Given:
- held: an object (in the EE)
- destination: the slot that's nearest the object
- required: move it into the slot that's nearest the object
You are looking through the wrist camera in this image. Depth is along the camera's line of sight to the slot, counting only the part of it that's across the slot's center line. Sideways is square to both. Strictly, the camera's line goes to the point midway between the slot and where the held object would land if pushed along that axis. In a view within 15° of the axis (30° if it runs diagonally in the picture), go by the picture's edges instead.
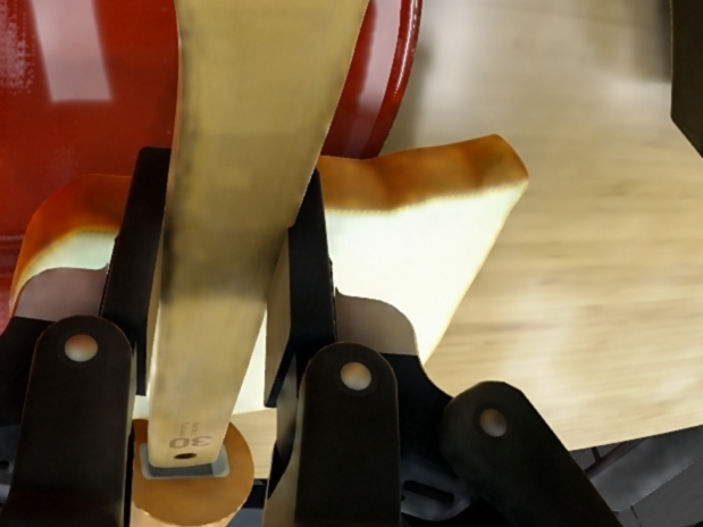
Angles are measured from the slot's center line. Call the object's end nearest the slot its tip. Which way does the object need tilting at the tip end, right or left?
Left
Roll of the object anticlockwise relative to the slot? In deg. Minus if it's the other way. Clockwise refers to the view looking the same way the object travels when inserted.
-1
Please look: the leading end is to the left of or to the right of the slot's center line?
left
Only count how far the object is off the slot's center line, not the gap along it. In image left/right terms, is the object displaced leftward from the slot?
Yes
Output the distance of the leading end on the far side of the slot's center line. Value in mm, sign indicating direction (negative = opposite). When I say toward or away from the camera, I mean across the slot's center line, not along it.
-1
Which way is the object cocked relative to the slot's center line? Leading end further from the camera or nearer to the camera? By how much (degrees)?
15° further
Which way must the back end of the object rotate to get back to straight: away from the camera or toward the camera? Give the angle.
Away from the camera, 15°
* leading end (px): [182, 457]
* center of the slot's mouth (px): [184, 459]
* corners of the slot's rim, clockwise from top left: [143, 444], [219, 443], [225, 474], [148, 477]
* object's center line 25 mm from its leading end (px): [186, 436]
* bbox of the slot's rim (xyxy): [143, 443, 225, 477]
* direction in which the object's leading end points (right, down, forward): [-0.08, 0.60, 0.80]
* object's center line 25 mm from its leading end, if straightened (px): [199, 422]
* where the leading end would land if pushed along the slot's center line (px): [181, 459]
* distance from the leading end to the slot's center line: 1 mm
